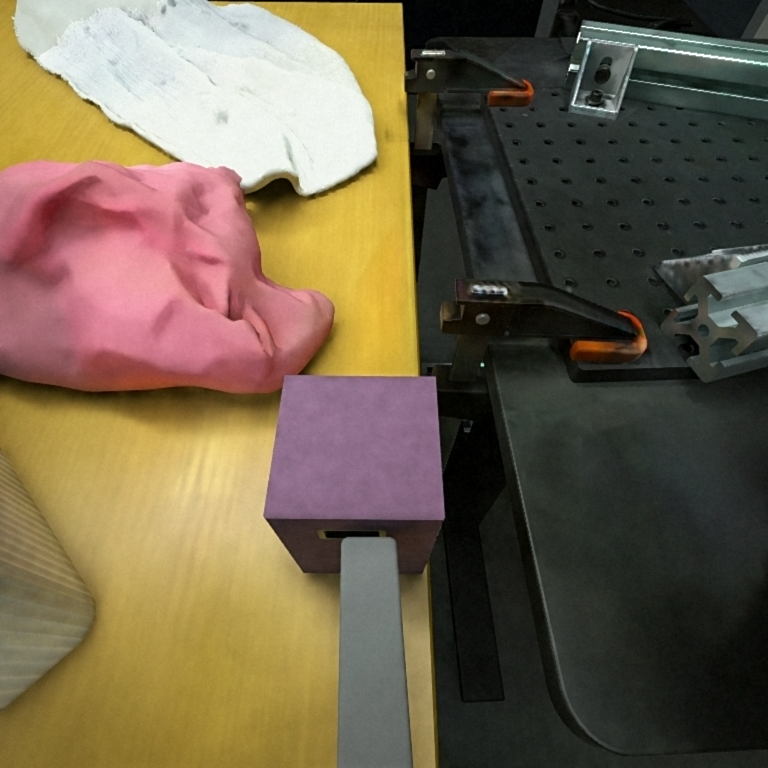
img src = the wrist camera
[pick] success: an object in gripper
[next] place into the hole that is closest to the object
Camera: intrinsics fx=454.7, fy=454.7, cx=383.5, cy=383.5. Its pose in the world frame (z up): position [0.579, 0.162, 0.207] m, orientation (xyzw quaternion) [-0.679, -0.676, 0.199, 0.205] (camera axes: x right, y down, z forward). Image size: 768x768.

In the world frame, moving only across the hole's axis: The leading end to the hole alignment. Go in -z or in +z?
-z
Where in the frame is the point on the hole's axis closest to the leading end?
(351, 545)
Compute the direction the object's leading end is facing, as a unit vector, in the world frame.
[-0.96, -0.04, -0.28]
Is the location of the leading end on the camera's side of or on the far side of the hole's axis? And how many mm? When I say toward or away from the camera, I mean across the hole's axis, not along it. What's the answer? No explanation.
camera's side, 5.4 mm
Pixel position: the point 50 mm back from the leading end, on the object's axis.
(373, 752)
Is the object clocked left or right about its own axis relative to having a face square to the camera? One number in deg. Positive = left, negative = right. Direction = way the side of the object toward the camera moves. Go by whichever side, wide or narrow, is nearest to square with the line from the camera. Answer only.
3
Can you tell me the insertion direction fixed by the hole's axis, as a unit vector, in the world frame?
[-1.00, 0.01, 0.00]
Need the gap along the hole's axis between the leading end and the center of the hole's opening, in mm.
3.3 mm
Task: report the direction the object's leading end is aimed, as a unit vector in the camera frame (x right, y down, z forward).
[-0.05, -0.65, 0.76]
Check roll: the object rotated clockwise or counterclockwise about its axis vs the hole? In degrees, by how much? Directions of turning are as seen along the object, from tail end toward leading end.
counterclockwise, 3°
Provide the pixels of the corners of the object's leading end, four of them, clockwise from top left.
(341, 536), (393, 532), (394, 546), (343, 550)
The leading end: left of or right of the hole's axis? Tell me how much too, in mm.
right, 5.1 mm
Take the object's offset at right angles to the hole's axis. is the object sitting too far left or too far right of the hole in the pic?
too far right
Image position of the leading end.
(368, 541)
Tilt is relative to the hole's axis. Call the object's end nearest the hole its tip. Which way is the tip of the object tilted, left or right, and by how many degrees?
Left, 2 degrees
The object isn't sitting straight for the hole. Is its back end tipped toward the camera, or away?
Toward
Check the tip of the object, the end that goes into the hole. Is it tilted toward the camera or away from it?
Away from it
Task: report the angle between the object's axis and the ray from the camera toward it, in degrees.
60°
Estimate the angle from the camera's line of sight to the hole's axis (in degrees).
75°
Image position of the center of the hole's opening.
(352, 534)
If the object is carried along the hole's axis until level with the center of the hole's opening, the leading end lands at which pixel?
(368, 530)
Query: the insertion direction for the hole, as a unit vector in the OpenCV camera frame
[0.01, -0.84, 0.55]
